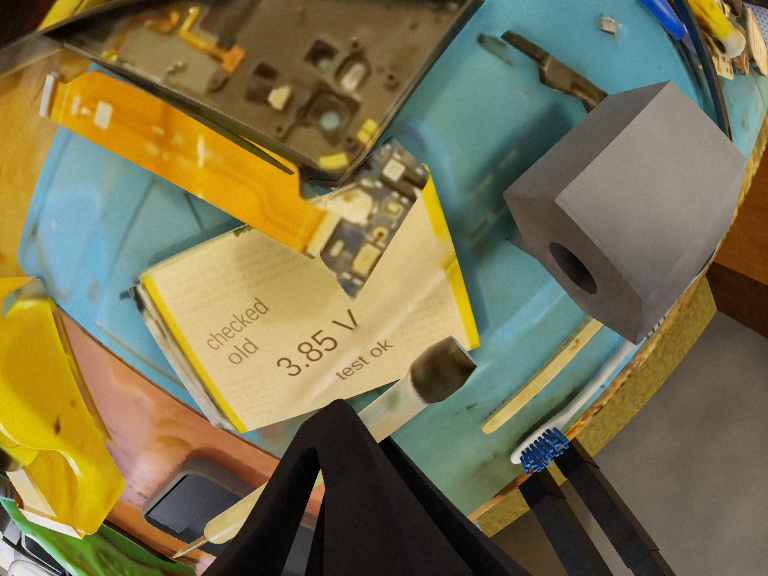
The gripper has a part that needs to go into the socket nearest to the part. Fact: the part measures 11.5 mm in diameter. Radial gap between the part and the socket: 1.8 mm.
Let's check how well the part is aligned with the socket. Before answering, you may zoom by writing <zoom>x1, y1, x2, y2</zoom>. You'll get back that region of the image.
<zoom>280, 150, 660, 530</zoom>
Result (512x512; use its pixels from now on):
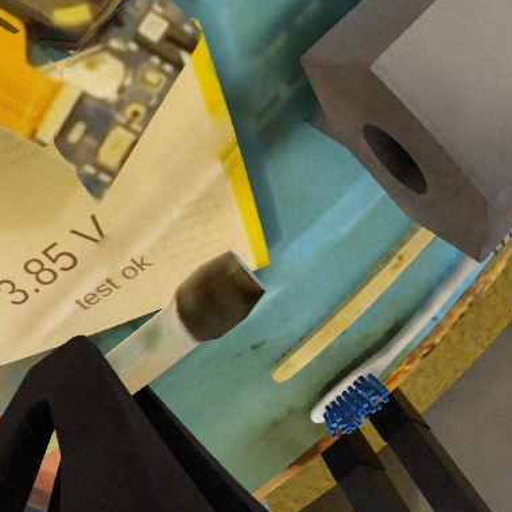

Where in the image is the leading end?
[248, 270]

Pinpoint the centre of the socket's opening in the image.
[394, 159]

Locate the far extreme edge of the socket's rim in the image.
[385, 167]

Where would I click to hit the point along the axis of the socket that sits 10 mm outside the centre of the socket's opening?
[352, 201]

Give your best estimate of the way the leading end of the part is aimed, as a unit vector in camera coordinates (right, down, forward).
[0.73, -0.67, -0.12]

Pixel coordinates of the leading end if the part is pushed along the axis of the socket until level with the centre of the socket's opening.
[382, 145]
